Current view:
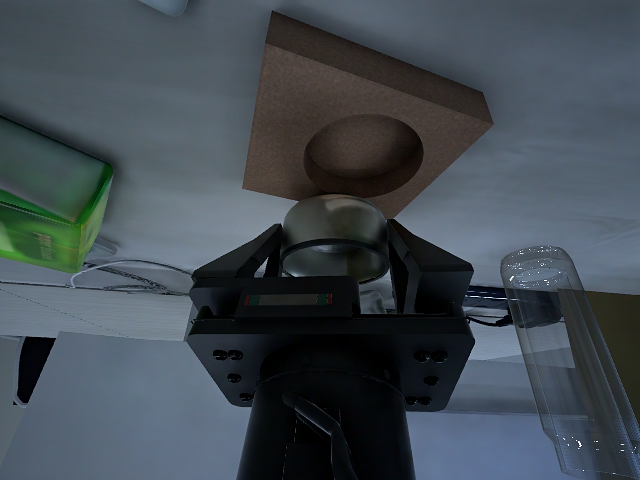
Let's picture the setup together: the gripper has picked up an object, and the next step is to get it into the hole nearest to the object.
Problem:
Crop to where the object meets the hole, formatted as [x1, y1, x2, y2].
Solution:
[200, 60, 490, 350]
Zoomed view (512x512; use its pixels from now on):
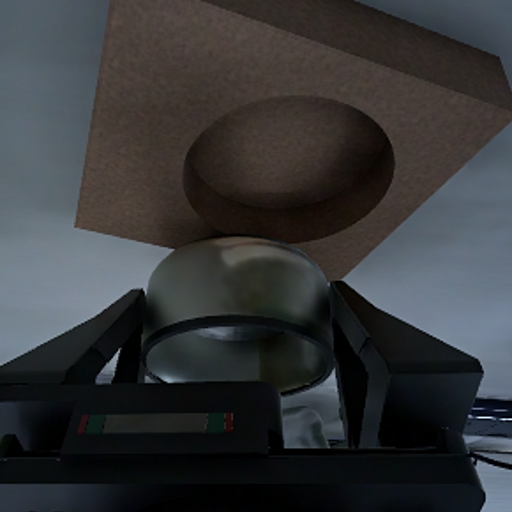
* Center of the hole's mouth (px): [285, 183]
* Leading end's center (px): [237, 280]
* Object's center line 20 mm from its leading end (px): [236, 324]
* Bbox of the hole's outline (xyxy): [182, 95, 394, 244]
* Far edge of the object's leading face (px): [240, 318]
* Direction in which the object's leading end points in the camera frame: [0.04, -0.88, 0.48]
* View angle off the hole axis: 48°
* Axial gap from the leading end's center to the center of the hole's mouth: 15.1 mm
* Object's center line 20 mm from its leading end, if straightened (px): [236, 325]
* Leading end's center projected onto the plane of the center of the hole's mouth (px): [237, 249]

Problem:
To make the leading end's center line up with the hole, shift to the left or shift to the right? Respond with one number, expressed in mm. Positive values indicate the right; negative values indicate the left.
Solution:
18.2

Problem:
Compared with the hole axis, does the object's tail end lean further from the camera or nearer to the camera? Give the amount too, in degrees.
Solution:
Nearer, 1°

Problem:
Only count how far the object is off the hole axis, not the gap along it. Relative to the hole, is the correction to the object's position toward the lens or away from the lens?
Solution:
Toward the lens

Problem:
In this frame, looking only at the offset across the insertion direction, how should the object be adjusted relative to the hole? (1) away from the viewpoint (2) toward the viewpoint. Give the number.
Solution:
2
